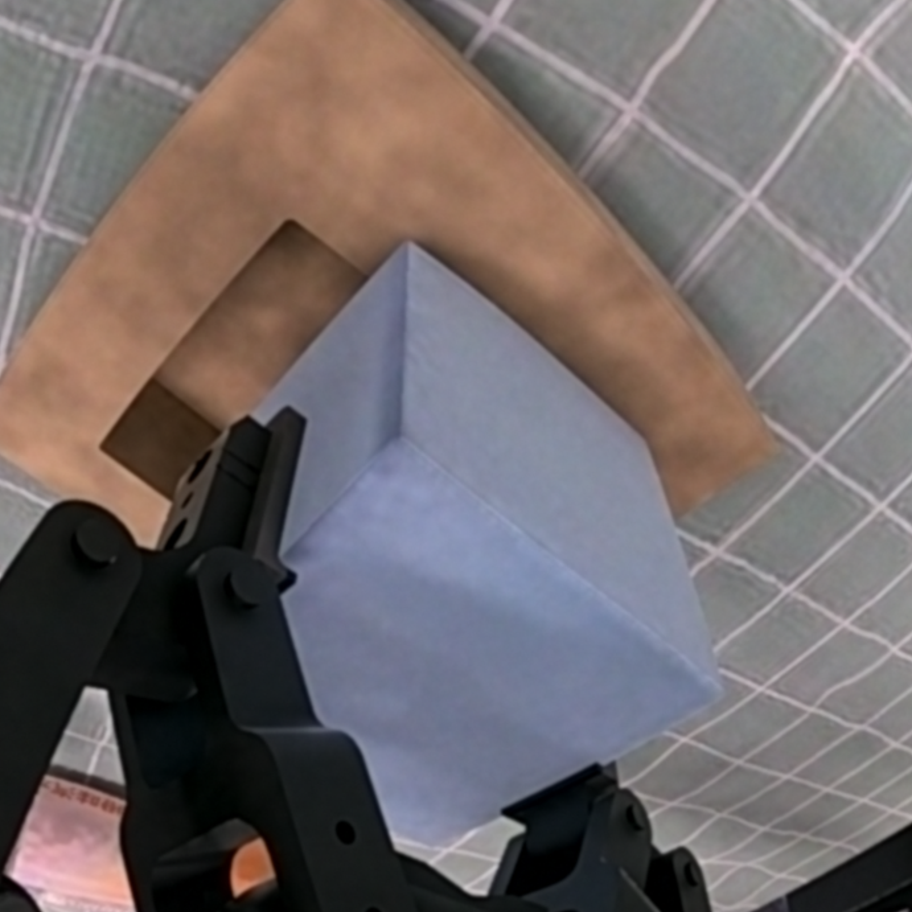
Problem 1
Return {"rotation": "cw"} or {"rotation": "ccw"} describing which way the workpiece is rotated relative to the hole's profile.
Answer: {"rotation": "ccw"}

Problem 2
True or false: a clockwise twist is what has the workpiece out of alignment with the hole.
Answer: False

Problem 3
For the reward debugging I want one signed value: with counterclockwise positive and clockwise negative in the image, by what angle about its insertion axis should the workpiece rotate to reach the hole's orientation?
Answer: -3°

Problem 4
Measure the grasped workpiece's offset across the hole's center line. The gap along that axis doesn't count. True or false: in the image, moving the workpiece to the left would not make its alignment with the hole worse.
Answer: True

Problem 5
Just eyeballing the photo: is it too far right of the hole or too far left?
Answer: It's too far right.
